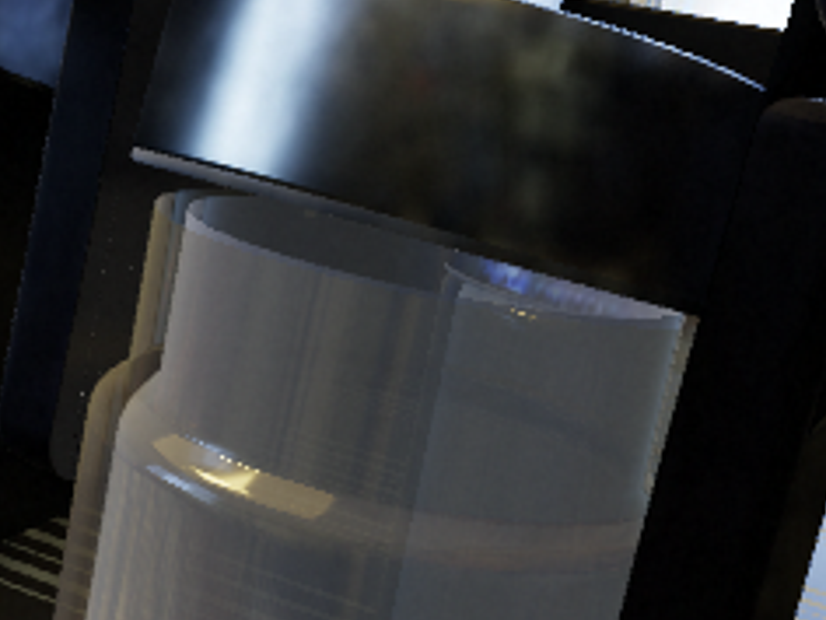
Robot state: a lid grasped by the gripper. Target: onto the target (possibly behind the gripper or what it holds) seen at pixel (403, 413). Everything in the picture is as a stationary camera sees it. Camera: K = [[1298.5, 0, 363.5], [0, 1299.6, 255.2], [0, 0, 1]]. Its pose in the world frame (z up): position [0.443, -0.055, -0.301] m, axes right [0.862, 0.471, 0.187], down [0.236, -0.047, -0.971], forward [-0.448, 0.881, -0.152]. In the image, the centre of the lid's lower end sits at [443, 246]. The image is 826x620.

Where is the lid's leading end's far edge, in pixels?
[440, 245]

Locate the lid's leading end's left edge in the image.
[137, 161]

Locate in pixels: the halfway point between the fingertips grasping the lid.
[360, 579]

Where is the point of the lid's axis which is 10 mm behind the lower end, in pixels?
[482, 107]

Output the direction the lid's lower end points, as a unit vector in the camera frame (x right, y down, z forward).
[-0.27, 0.96, 0.02]

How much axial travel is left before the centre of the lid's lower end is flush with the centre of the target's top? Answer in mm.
12 mm

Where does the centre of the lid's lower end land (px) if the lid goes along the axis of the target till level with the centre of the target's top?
[409, 415]

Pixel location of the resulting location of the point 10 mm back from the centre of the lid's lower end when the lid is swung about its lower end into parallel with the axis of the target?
[472, 103]

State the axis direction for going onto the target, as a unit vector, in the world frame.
[0.00, 0.00, -1.00]

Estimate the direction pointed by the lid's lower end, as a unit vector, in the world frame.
[-0.01, -0.15, -0.99]

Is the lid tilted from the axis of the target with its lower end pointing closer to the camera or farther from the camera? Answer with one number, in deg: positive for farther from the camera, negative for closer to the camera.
-8

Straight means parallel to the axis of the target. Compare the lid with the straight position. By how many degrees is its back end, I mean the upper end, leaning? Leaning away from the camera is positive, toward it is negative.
+8°

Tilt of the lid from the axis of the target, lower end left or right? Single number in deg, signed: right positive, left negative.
-4

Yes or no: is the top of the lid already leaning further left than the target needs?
no

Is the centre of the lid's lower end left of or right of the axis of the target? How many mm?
0 mm

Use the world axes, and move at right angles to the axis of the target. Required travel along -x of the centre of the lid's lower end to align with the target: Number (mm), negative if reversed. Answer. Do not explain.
0

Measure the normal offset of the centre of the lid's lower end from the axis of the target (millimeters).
0 mm
